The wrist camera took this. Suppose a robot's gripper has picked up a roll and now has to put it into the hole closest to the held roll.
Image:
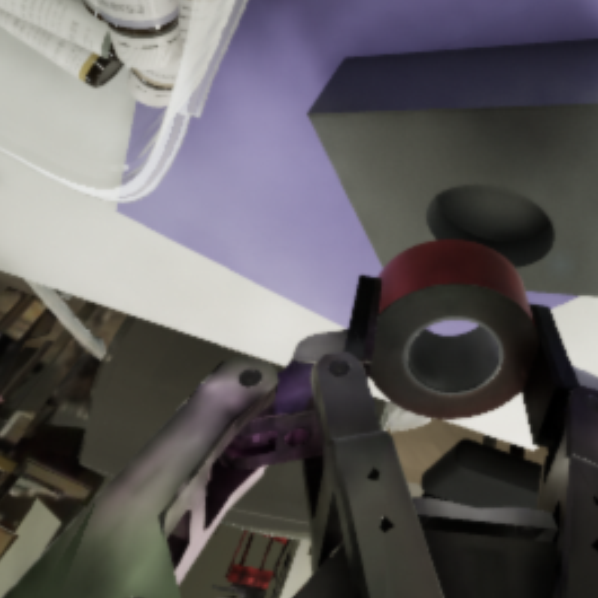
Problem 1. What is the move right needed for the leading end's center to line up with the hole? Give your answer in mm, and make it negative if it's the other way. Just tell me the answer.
8
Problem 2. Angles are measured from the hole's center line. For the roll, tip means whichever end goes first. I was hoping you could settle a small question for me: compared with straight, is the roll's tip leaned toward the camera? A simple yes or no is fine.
No
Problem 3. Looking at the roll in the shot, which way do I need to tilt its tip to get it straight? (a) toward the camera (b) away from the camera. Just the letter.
a
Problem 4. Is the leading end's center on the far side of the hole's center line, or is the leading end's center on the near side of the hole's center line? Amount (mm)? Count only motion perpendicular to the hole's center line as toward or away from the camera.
near side, 10 mm
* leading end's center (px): (448, 304)
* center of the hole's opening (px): (488, 229)
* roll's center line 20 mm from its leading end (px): (451, 346)
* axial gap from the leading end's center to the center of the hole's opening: 43 mm
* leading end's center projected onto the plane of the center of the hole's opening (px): (473, 209)
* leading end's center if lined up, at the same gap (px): (467, 324)
